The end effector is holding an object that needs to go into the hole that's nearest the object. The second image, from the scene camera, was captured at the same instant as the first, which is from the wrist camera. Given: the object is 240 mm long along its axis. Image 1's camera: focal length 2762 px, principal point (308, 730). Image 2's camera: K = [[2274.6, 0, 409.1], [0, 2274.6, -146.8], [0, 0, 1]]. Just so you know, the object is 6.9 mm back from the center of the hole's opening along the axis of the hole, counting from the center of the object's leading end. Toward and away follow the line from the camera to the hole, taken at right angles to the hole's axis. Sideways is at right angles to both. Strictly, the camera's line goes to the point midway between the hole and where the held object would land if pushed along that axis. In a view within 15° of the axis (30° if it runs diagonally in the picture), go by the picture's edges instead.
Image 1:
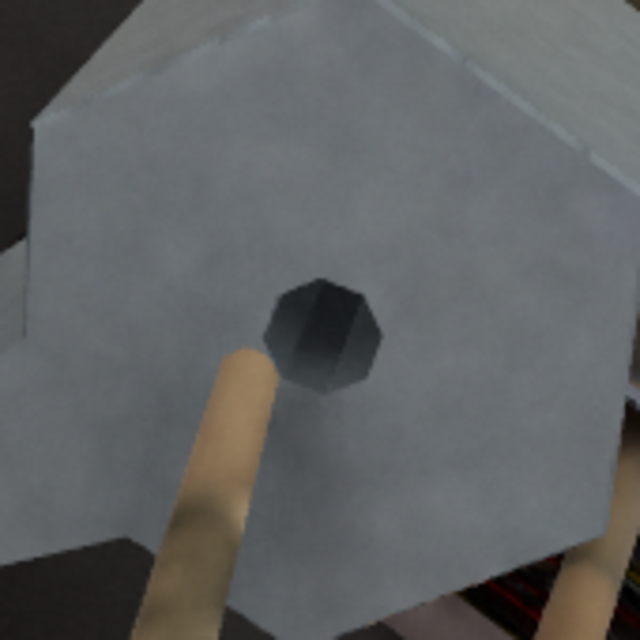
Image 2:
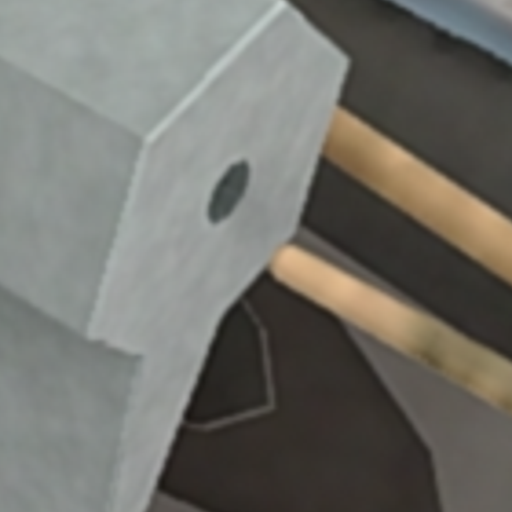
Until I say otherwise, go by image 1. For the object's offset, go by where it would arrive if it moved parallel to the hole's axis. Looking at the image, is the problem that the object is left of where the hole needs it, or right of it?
It's left of it.
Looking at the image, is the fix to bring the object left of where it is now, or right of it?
The fix is to bring it right.
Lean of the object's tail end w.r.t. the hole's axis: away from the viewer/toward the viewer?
Away
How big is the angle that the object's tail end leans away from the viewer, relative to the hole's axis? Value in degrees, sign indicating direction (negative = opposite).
12.1
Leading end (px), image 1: (250, 365)
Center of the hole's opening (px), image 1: (322, 337)
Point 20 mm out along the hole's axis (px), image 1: (268, 470)
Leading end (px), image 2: (274, 256)
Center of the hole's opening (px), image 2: (228, 192)
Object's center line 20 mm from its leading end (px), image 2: (479, 370)
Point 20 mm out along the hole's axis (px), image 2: (418, 299)
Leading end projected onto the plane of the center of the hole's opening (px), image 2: (211, 219)
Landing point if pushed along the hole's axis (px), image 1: (270, 324)
